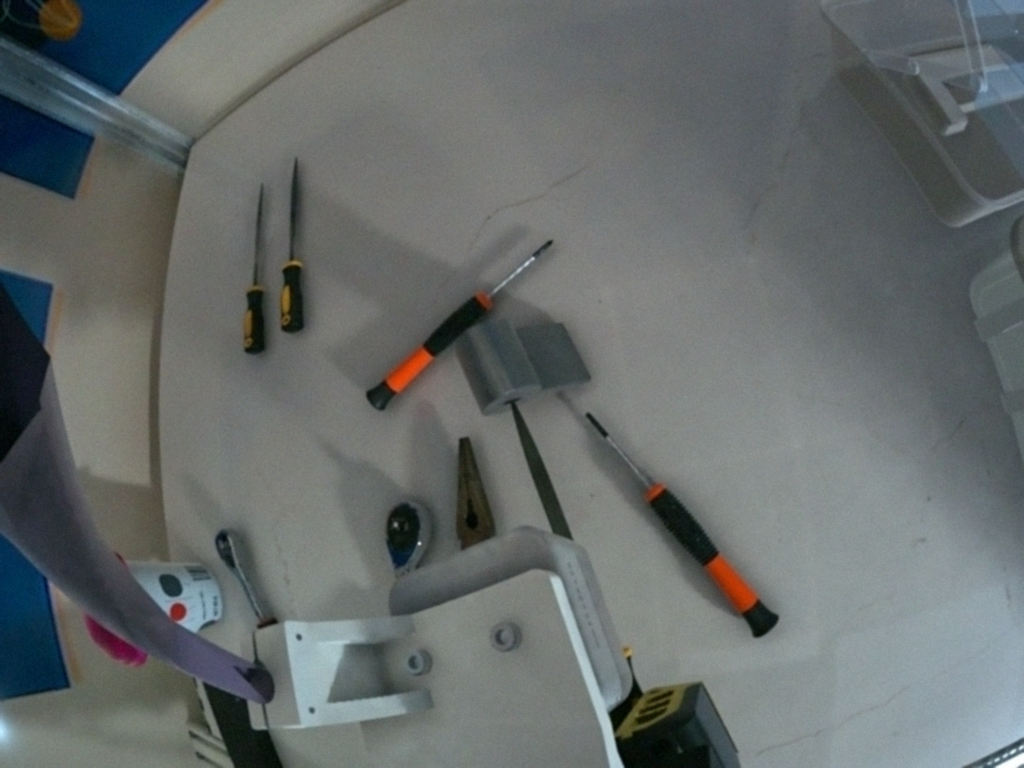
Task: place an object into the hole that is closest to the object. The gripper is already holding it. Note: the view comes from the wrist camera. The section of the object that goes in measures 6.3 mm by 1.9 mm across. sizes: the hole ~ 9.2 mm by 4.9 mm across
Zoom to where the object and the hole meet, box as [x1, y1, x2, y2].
[480, 360, 580, 460]
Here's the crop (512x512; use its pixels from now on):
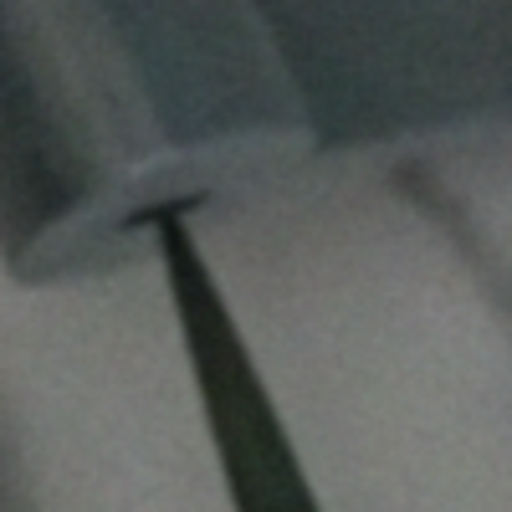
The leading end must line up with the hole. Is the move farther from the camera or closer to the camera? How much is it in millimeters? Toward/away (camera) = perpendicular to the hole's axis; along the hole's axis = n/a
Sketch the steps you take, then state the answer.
Leading end at (167, 219), hole at (164, 211)
Gap along the axis ≈ 2.3 mm
Pushed straight in, it lands at (156, 196)
Its miss has a component of 16.2 px closer to the camera
Scale that way ≈ 2.88 px/mm
Offset = 16.2 / 2.88 = 5.6 mm
So: 5.6 mm farther
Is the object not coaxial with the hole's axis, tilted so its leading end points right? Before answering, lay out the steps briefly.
Leading end at (167, 219)
20 mm back along its center line: (243, 423)
If it were straight, that would be at (262, 425)
The difference has a component of 15.9 px left
At about 11.8 px/mm, that's 15.9 / 11.8 = 1.3 mm
Its back end leans asin(1.3 / 20) = 4° that way, so its leading end points right
So: Yes
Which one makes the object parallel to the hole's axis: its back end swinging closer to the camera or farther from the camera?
Farther
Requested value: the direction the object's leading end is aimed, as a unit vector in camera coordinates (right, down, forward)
[-0.32, -0.84, 0.43]
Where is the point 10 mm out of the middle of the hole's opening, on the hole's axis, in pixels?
(210, 310)
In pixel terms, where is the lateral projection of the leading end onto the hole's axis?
(175, 233)
